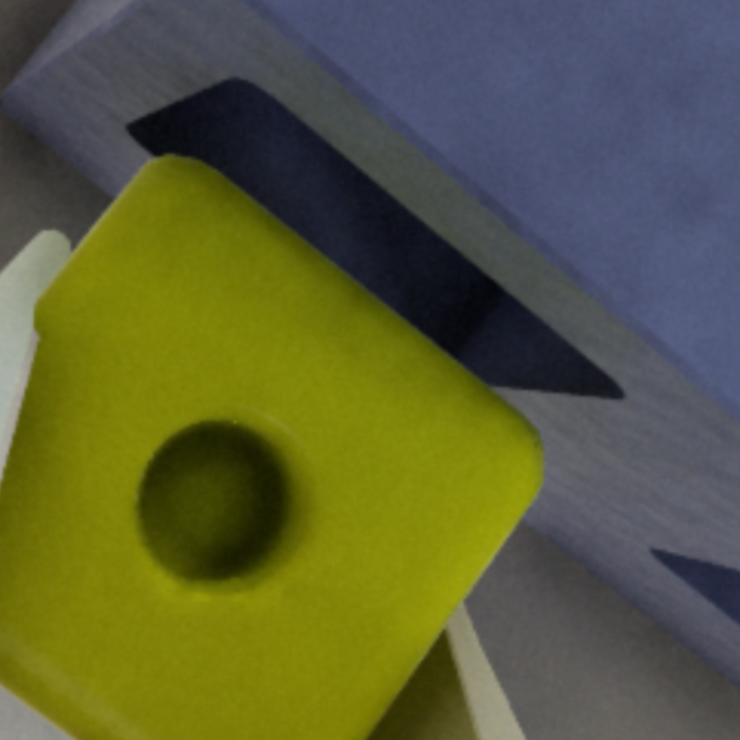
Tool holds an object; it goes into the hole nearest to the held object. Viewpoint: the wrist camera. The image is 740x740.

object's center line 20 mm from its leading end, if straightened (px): (170, 524)

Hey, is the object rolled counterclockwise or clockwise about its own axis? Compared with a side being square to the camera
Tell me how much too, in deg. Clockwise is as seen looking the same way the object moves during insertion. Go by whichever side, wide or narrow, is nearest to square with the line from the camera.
8.2 deg clockwise
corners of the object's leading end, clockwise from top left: (178, 130), (576, 447), (433, 437), (124, 193)
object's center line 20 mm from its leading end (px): (164, 520)

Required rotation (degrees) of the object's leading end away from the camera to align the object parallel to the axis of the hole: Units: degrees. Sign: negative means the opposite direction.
1.4

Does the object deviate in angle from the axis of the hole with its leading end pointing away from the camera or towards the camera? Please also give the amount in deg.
1.4 deg towards

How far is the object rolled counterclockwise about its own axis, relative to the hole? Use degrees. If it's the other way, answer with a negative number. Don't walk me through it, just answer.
7.6
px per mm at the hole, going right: 13.1
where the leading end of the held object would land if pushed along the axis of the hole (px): (360, 256)

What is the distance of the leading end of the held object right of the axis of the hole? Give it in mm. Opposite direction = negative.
1

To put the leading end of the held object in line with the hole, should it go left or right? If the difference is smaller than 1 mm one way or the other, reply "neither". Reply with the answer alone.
neither
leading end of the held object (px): (325, 306)

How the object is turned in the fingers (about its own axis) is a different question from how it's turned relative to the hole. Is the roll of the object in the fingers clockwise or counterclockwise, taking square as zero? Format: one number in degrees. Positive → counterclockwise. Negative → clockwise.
8.1

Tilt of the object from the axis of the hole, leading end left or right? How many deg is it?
1.6 deg right

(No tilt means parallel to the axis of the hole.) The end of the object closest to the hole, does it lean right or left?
It leans right.
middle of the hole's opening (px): (354, 251)
